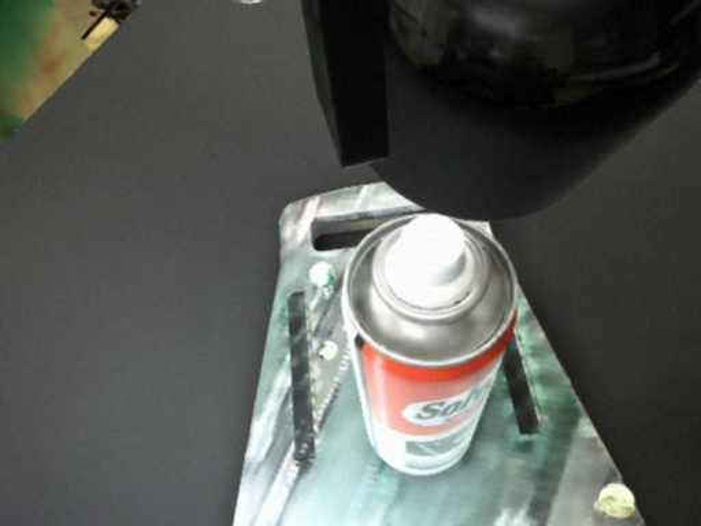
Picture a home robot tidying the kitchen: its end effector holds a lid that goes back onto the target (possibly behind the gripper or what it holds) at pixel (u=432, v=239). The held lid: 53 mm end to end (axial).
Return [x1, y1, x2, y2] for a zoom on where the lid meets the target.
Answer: [301, 0, 701, 400]
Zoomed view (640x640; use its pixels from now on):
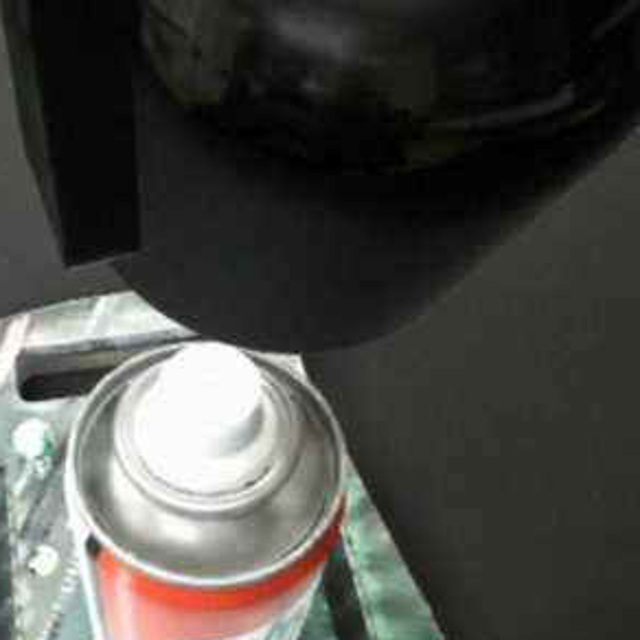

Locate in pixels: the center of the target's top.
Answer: (210, 382)

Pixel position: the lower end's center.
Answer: (284, 142)

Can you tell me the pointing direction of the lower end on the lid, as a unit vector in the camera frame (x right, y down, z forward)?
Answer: [-0.01, 0.20, 0.98]

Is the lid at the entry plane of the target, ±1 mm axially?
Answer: no

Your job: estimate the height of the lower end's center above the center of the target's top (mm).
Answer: 44.6

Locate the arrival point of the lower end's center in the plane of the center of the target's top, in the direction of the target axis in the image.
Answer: (253, 356)

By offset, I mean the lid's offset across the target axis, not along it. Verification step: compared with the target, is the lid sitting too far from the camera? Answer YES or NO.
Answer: YES

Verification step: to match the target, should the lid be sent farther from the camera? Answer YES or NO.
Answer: NO

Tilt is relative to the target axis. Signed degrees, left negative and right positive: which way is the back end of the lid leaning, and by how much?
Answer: +8°

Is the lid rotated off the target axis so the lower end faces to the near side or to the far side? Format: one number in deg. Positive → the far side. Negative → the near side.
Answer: 18
